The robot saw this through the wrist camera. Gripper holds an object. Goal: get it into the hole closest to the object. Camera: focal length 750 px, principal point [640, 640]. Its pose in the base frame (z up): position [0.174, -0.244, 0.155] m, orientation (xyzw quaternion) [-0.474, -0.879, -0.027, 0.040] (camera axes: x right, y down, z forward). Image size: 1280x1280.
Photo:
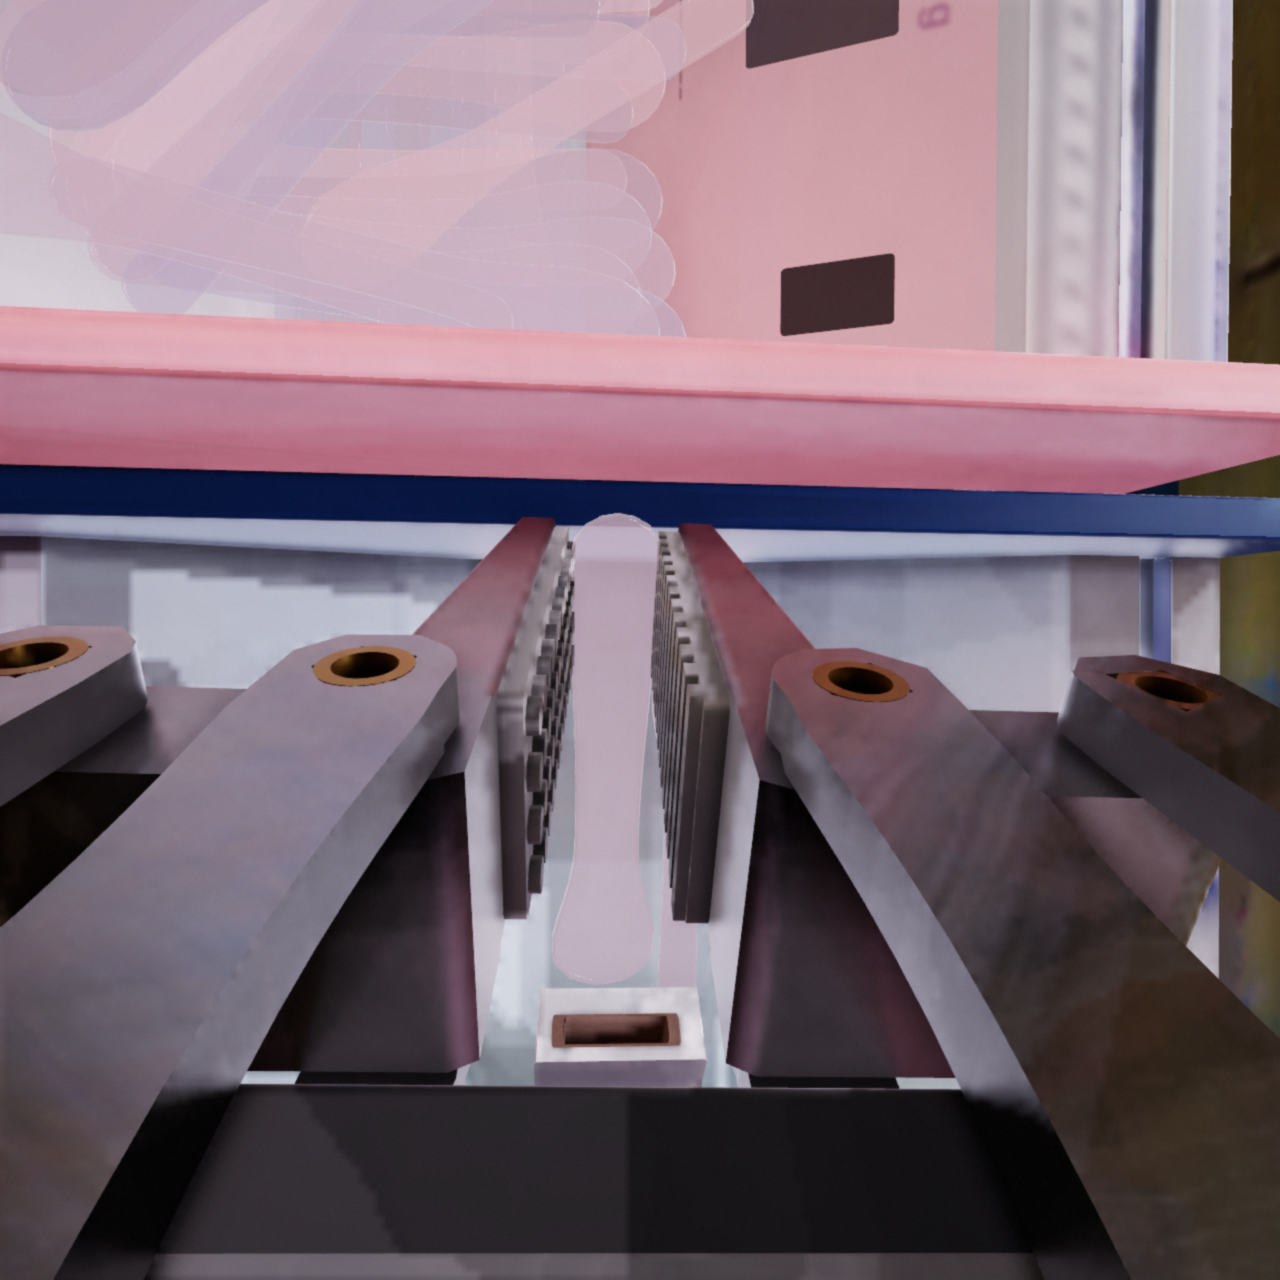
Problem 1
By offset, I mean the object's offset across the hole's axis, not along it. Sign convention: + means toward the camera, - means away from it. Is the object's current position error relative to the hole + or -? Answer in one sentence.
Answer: The error is +.

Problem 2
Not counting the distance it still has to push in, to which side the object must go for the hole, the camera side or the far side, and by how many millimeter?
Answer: To the far side, 7.6 mm.

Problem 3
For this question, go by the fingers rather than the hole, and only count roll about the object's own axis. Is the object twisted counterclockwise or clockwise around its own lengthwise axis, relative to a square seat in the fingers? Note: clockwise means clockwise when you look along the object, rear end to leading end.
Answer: counterclockwise

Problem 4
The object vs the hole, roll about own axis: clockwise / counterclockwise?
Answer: counterclockwise

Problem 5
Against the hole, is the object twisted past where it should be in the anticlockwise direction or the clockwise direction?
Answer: anticlockwise

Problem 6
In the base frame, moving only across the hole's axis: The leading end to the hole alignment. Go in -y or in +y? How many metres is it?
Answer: +y, 0.0026 m

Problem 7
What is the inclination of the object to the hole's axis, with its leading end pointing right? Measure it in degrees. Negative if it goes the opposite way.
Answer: 1

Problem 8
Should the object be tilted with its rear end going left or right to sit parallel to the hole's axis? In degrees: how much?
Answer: right, 1°

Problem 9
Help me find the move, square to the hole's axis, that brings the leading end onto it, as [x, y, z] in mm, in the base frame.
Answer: [-6.0, 2.6, -5.9]

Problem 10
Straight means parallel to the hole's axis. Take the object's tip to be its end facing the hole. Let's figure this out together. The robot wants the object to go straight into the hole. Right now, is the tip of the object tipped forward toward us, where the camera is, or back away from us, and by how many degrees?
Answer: Back away from us, 5 degrees.

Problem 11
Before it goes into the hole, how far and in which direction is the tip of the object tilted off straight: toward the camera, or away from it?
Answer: 5° away from the camera

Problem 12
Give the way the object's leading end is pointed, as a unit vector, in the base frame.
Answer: [0.66, 0.44, -0.61]

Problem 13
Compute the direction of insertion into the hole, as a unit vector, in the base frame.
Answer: [0.72, 0.45, -0.53]

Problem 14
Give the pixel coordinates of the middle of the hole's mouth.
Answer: [616, 1029]

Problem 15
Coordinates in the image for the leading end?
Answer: [601, 981]

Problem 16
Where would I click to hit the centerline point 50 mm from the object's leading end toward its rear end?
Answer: [606, 849]

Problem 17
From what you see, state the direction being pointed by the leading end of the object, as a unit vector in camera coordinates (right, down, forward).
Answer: [-0.05, 0.79, 0.61]

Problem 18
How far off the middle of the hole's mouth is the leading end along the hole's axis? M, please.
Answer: 0.0325 m

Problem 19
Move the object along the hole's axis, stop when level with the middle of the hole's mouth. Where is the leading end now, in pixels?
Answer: [596, 1057]
